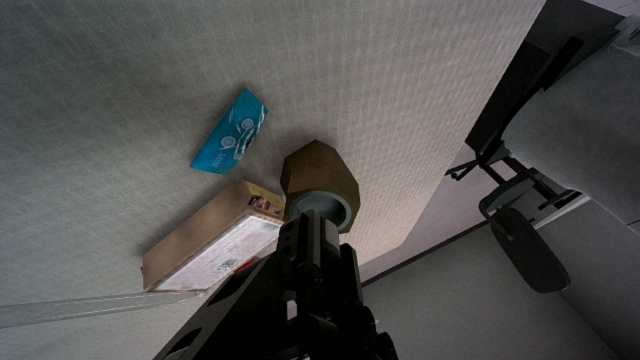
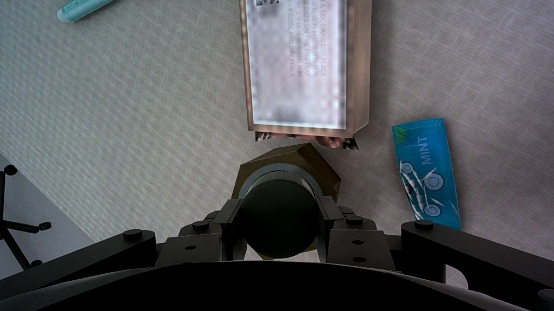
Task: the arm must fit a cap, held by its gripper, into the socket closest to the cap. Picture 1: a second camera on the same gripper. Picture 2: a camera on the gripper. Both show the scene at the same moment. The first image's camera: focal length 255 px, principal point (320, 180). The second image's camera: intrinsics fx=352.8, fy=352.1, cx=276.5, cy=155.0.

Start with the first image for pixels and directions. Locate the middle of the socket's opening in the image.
(320, 214)
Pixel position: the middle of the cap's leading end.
(314, 233)
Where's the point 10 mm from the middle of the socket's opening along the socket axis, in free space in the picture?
(319, 225)
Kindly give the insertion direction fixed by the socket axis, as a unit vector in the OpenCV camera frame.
[0.05, -0.63, 0.78]
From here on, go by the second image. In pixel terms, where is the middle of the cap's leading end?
(280, 205)
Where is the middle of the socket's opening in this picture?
(280, 206)
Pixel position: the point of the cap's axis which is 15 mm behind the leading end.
(279, 214)
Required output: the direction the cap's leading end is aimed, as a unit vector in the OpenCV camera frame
[0.03, -0.10, 0.99]
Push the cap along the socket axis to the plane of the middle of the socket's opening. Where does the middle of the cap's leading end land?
(281, 199)
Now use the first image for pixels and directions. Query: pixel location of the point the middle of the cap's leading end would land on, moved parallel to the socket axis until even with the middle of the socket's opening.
(315, 215)
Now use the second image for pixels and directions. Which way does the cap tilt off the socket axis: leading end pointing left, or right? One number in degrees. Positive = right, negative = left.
-1
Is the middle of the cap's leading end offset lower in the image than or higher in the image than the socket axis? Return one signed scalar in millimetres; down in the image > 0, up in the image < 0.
-3.4
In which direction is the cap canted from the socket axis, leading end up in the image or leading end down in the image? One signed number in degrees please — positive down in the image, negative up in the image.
-4
